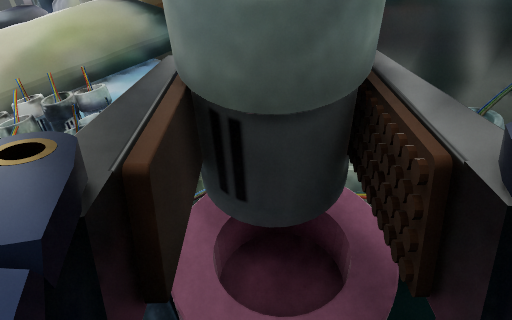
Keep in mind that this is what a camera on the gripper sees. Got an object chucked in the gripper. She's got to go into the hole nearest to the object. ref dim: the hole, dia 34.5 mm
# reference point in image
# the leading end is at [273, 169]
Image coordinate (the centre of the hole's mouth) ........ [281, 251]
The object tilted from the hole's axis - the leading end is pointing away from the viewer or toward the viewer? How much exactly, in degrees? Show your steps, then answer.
Leading end at [273, 169]
30 mm back along its center line: [273, 62]
If it were straight, that would be at [273, 59]
The difference has a component of 2.7 px toward the viewer
At about 2.98 px/mm, that's 2.7 / 2.98 = 0.9 mm
Its back end leans asin(0.9 / 30) = 2° that way, so its leading end points away from the viewer
So: Away, 2 degrees
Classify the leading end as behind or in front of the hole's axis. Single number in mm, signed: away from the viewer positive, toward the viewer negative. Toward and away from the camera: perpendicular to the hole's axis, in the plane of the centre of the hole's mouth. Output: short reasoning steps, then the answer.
Leading end at [273, 169], hole at [281, 251]
Gap along the axis ≈ 19.7 mm
Pushed straight in, it lands at [273, 219]
Its miss has a component of 31.3 px away from the viewer
Scale that way ≈ 3.2 px/mm
Offset = 31.3 / 3.2 = 9.8 mm
So: 9.8
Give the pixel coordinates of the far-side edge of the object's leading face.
[274, 120]
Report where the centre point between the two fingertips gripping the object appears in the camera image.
[272, 102]
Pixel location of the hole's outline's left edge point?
[213, 250]
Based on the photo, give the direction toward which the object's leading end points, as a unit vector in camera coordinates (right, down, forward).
[0.03, 0.68, 0.73]
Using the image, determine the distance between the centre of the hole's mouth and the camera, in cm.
11.6 cm
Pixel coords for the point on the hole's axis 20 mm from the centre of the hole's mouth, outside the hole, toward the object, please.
[282, 200]
